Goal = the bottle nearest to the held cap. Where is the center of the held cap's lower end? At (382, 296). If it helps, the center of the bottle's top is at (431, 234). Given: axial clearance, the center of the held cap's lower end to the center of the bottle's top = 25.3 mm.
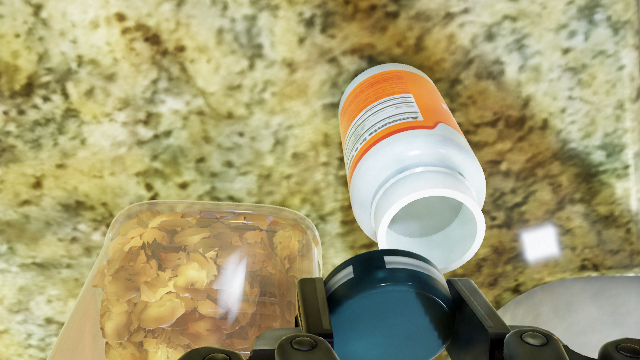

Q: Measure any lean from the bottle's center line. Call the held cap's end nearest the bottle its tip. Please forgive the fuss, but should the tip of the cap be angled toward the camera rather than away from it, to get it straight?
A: No

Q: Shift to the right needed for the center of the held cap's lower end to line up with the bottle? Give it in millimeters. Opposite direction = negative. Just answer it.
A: 20

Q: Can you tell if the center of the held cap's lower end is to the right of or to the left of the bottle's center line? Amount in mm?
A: Left, 20 mm
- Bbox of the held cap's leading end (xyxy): [317, 247, 445, 339]
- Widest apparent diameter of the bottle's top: 109 px
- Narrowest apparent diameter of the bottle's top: 85 px
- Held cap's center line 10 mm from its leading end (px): (387, 322)
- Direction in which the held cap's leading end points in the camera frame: [-0.06, -0.56, 0.83]
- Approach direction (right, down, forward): [-0.03, -0.51, 0.86]
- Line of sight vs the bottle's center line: 38.1°
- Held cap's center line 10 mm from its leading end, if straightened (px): (386, 320)
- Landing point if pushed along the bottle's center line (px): (372, 245)
